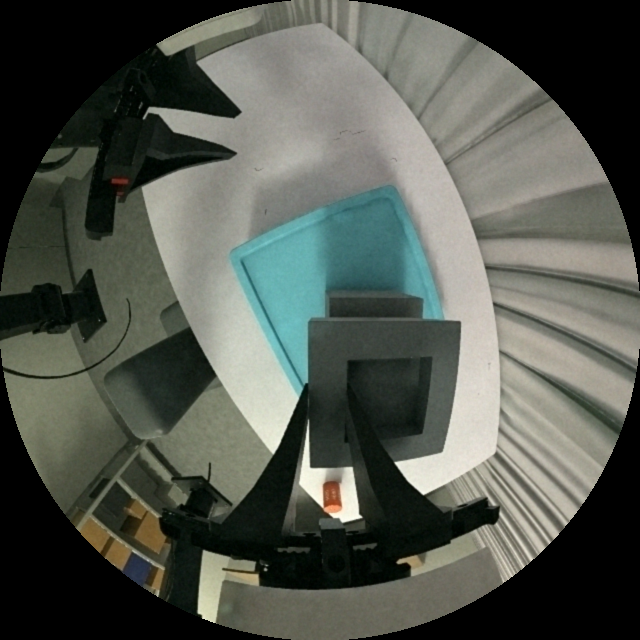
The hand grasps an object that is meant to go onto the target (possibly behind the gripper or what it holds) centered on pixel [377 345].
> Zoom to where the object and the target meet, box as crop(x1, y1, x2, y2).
crop(280, 240, 510, 470)
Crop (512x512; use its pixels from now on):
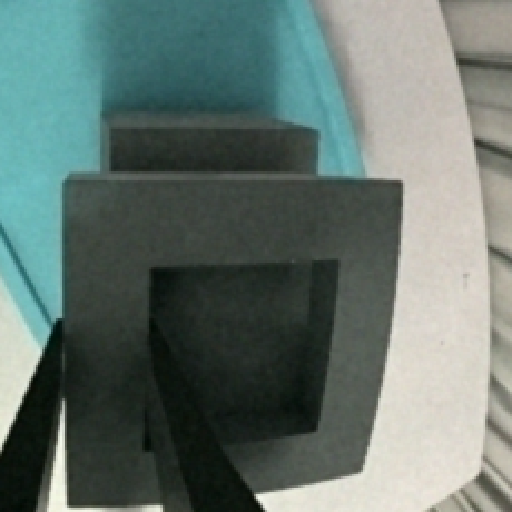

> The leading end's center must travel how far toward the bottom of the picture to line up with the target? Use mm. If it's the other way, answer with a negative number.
-16.6

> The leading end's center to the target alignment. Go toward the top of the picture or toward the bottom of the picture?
Up

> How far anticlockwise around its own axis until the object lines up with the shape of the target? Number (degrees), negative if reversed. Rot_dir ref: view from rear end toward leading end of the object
1

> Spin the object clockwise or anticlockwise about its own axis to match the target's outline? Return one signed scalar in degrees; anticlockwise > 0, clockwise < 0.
1

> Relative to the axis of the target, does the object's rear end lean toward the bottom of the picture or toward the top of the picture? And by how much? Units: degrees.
Up, 10°

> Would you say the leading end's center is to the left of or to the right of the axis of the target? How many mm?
Left, 16.7 mm

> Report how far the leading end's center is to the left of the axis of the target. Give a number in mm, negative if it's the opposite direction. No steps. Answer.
16.7
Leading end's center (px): (180,284)
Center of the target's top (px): (216,235)
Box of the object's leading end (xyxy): [68, 172, 287, 387]
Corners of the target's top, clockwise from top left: (108,127), (321,128), (299,322), (108,335)
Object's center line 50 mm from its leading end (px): (213,323)
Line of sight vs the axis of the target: 25°
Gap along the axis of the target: 10.9 mm
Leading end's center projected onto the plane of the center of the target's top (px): (175,273)
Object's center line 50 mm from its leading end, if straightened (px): (211,349)
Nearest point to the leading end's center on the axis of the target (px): (223,244)
